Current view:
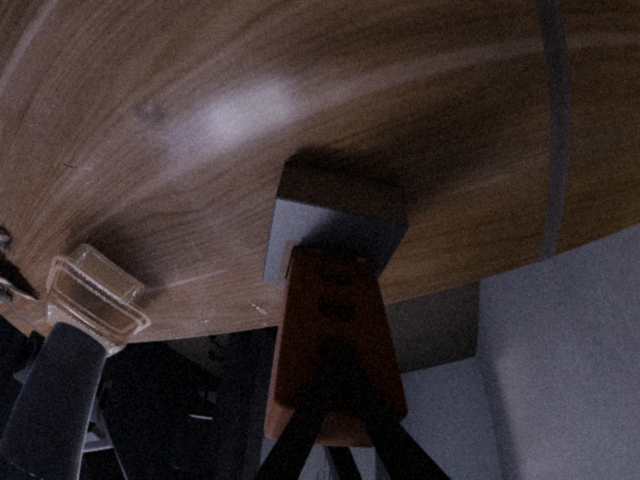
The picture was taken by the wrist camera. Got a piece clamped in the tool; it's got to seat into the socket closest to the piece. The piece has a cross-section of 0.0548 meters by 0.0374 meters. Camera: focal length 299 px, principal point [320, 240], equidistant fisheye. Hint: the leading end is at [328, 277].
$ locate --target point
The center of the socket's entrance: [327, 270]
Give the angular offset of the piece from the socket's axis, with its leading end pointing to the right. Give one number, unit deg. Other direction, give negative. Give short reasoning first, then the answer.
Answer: Leading end at [328, 277]
50 mm back along its center line: [330, 330]
If it were straight, that would be at [326, 343]
The difference has a component of 3.1 px to the right
At about 1.77 px/mm, that's 3.1 / 1.77 = 1.8 mm
Its back end leans asin(1.8 / 50) = 2° that way, so its leading end points to the left
So: -2
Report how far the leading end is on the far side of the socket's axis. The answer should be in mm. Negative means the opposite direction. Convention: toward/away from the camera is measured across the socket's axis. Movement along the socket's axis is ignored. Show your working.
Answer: Leading end at [328, 277], socket at [327, 270]
Gap along the axis ≈ 7.4 mm
Pushed straight in, it lands at [328, 269]
Its miss has a component of 1.6 px nearer to the camera
Scale that way ≈ 0.93 px/mm
Offset = 1.6 / 0.93 = 1.7 mm
So: -1.7
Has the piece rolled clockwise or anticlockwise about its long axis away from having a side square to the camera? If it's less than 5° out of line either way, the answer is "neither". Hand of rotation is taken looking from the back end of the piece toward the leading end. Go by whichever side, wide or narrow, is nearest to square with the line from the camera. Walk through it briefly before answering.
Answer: Across its leading end, its midline runs from [290, 269] to [364, 284]
Square to the camera, that would run from [289, 278] to [366, 275]
So it's rolled about 17° clockwise
So: Clockwise
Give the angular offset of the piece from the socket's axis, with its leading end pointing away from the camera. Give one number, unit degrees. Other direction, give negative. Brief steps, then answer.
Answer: Leading end at [328, 277]
50 mm back along its center line: [330, 330]
If it were straight, that would be at [326, 343]
The difference has a component of 10.0 px nearer to the camera
At about 0.81 px/mm, that's 10.0 / 0.81 = 12.3 mm
Its back end leans asin(12.3 / 50) = 14° that way, so its leading end points further from the camera
So: 14
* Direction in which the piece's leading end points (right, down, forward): [0.00, -0.49, 0.87]
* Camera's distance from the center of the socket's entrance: 21.0 cm
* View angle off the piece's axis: 36°
